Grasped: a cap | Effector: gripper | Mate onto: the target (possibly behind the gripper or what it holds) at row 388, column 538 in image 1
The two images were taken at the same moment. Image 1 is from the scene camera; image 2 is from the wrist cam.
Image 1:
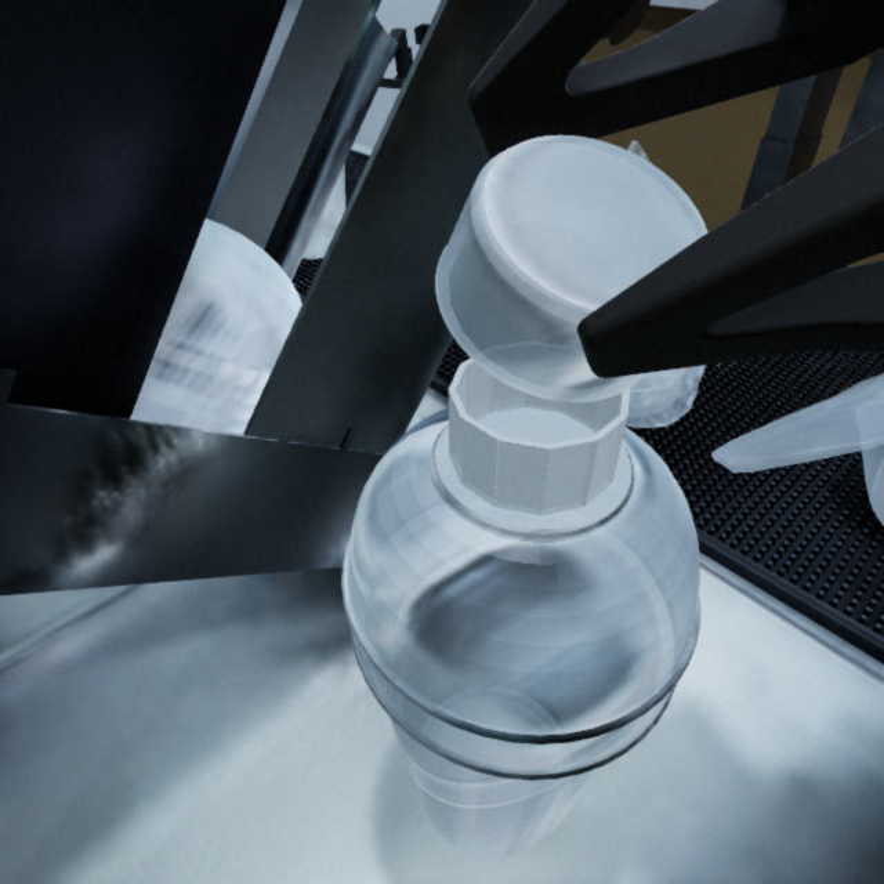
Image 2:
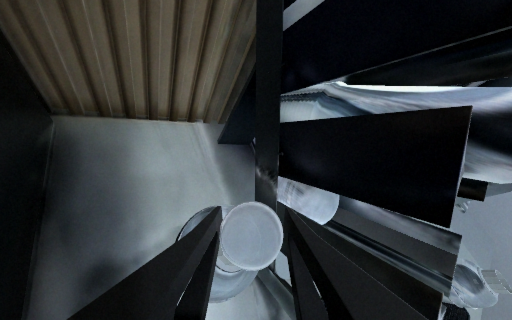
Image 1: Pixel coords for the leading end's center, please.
(550, 299)

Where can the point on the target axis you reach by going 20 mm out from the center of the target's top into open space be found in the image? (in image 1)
(548, 299)

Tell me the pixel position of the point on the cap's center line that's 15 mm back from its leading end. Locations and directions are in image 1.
(583, 239)

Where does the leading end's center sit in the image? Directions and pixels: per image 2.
(252, 235)

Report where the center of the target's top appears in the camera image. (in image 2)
(242, 239)

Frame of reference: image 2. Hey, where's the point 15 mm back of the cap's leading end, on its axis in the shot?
(252, 232)

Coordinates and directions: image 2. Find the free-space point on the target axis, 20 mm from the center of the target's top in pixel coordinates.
(252, 235)

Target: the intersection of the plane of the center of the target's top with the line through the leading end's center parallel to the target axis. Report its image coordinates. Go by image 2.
(241, 239)

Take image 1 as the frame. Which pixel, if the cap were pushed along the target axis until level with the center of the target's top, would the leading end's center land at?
(540, 389)

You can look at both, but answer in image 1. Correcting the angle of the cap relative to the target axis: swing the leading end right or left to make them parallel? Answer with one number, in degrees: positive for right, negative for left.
16

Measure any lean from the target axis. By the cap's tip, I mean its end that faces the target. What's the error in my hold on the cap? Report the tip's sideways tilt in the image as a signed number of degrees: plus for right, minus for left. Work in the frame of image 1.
-16°

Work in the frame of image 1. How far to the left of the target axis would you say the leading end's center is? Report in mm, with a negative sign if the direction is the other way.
-0.4

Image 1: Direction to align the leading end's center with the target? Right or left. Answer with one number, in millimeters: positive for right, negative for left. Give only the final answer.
-0.4

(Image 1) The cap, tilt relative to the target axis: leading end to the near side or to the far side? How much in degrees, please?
20 deg to the far side

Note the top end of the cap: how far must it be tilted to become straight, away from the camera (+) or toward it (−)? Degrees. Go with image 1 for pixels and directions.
20°

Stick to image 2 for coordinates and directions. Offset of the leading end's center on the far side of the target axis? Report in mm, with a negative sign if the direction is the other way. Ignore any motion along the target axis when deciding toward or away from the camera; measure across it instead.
-0.5

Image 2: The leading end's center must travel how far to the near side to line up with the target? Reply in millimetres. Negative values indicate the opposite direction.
-0.5
